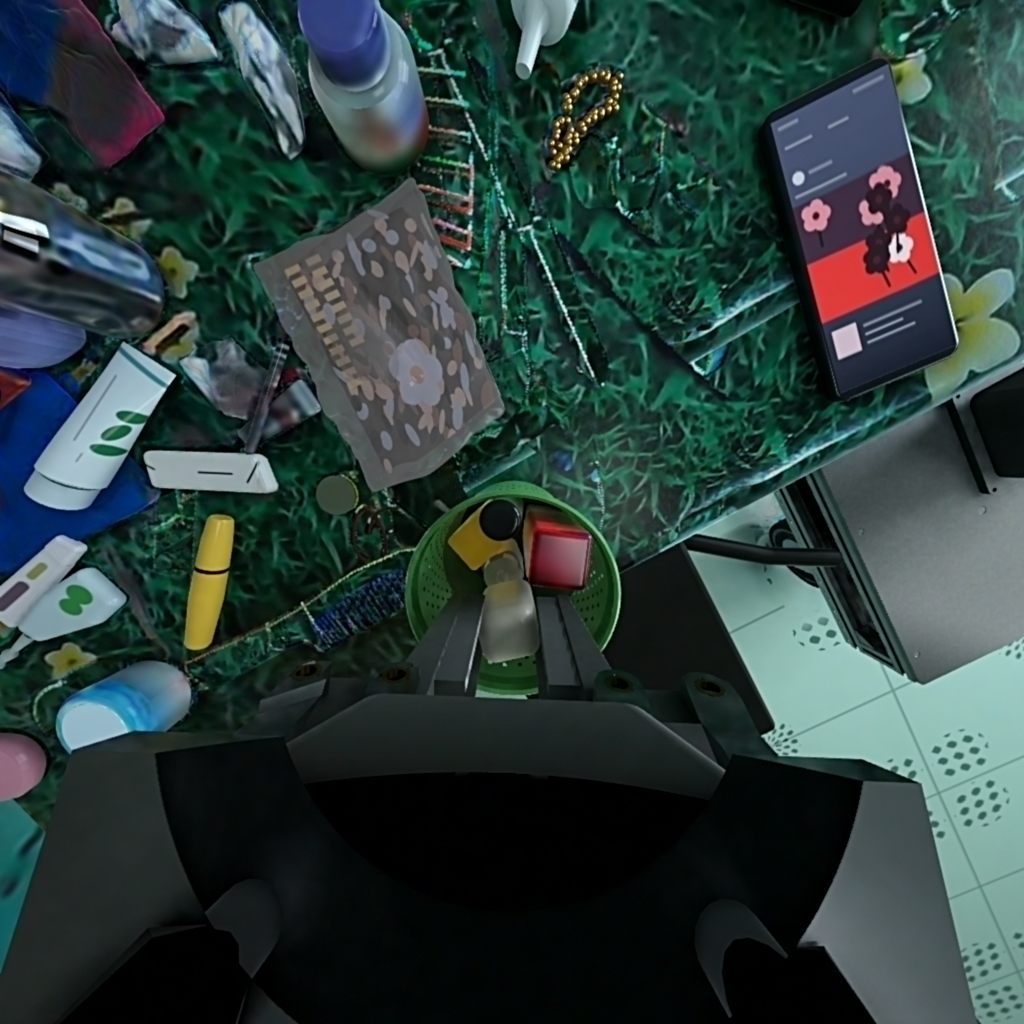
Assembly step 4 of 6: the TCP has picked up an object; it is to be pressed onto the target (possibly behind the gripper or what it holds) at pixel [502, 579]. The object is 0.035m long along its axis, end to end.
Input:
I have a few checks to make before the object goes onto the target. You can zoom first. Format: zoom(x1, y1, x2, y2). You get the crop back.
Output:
zoom(450, 560, 560, 670)
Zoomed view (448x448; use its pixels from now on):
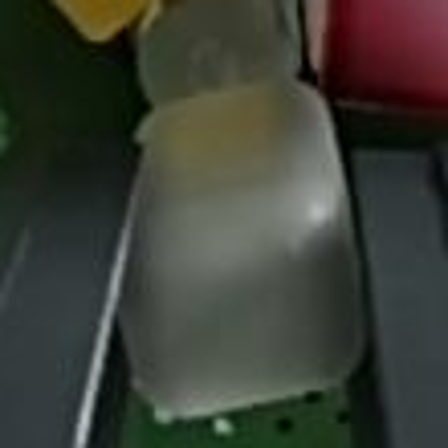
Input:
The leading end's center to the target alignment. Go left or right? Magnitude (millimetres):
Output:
4.5 mm left
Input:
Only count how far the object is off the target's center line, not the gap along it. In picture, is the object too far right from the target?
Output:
Yes
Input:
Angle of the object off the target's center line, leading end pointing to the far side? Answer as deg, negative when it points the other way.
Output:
+3
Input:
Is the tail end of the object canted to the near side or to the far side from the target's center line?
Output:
near side
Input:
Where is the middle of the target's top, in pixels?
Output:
x=212, y=77
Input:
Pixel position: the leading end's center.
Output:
x=242, y=175
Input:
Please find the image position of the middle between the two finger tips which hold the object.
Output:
x=244, y=257
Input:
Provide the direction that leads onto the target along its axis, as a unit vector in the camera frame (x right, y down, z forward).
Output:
[0.01, -0.16, 0.99]
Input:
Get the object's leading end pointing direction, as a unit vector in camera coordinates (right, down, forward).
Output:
[0.01, -0.11, 0.99]
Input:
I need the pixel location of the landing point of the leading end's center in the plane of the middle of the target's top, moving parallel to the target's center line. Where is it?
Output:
x=246, y=76
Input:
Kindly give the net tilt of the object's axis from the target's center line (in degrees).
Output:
3
